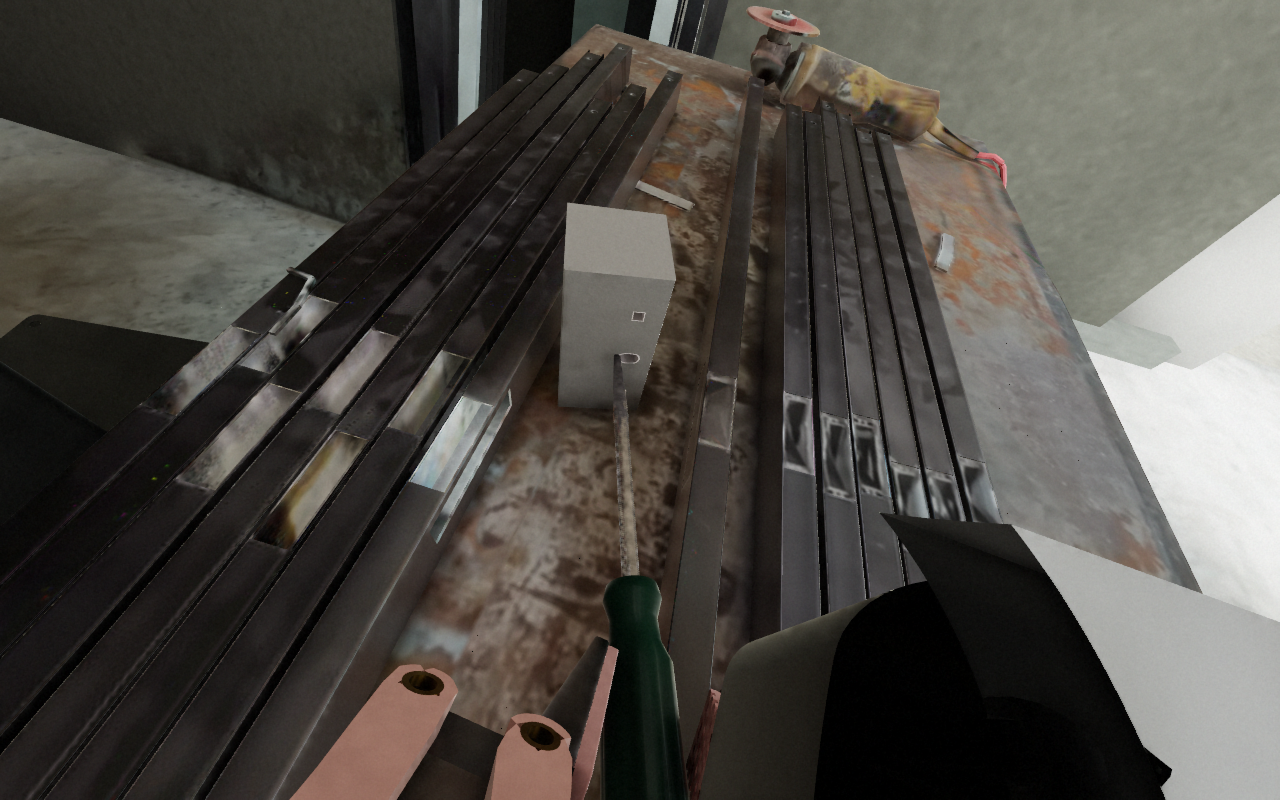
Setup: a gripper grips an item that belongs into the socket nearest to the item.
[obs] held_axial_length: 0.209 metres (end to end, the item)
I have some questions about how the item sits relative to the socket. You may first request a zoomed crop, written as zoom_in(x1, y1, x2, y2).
zoom_in(560, 320, 660, 420)
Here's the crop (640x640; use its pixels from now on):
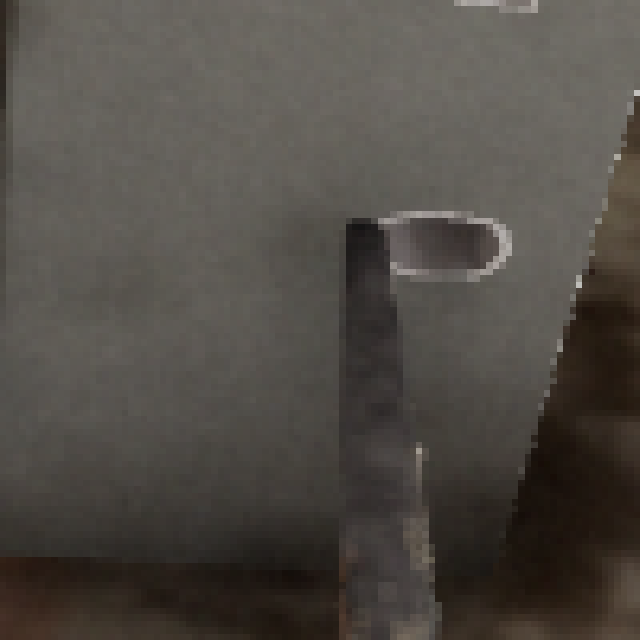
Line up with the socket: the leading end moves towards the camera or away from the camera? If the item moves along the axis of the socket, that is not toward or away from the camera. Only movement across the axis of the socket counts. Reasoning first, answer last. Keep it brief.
Leading end at (365, 223), socket at (440, 245)
Gap along the axis ≈ 0.7 mm
Pushed straight in, it lands at (365, 216)
Its miss has a component of 32.3 px towards the camera
Scale that way ≈ 7.77 px/mm
Offset = 32.3 / 7.77 = 4.2 mm
Answer: Away
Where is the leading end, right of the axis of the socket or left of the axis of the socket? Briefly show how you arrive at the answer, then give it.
Leading end at (365, 223), socket at (440, 245)
Gap along the axis ≈ 0.7 mm
Pushed straight in, it lands at (365, 216)
Its miss has a component of 73.2 px left
Scale that way ≈ 11.94 px/mm
Offset = 73.2 / 11.94 = 6.1 mm
Answer: Left
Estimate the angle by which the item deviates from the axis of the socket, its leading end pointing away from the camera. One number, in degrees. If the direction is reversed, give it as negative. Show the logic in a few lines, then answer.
Leading end at (365, 223)
30 mm back along its center line: (380, 462)
If it were straight, that would be at (377, 520)
The difference has a component of 49.8 px towards the camera
At about 7.58 px/mm, that's 49.8 / 7.58 = 6.6 mm
Its back end leans asin(6.6 / 30) = 13° that way, so its leading end points away from the camera
Answer: 13
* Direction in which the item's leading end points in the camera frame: [-0.07, -0.67, 0.74]
